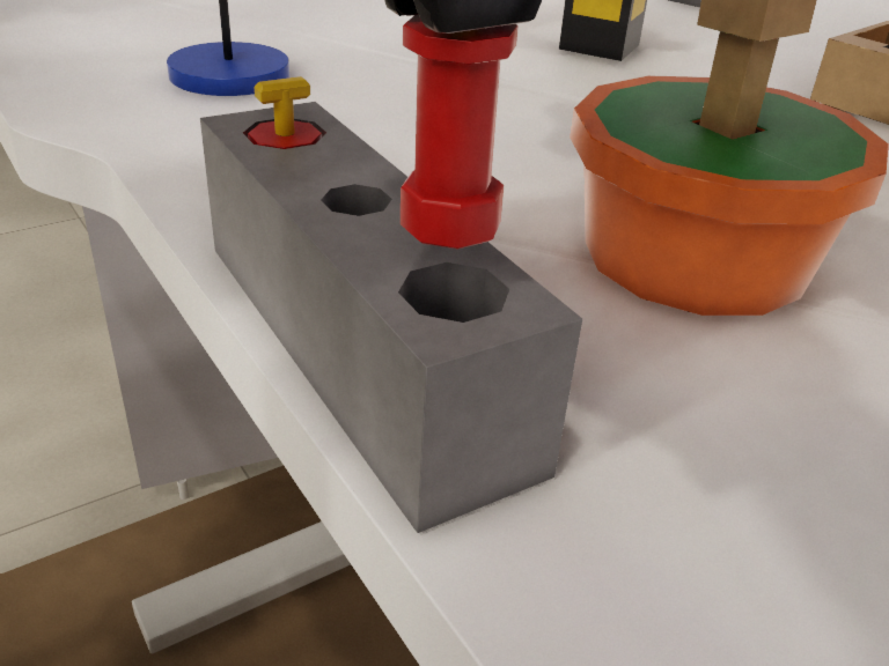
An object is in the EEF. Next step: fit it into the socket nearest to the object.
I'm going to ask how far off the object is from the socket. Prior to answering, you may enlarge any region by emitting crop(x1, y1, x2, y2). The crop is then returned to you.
crop(300, 0, 710, 410)
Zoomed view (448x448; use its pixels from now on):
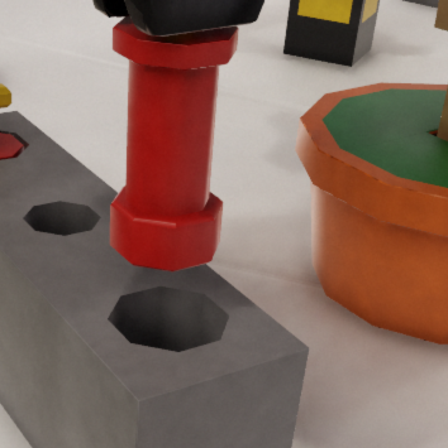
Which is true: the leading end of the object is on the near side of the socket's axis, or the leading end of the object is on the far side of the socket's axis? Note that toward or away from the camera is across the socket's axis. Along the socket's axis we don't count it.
far side
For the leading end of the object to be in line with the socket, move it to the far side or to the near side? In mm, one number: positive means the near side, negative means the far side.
+5.1
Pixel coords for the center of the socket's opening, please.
(169, 317)
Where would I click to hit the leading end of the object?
(164, 248)
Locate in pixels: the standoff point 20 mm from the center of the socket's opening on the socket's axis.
(176, 221)
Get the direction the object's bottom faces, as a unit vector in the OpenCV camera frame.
[-0.04, 0.82, 0.57]
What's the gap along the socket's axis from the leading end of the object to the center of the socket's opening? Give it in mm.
11.9 mm
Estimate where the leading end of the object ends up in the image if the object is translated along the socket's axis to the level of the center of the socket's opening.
(161, 302)
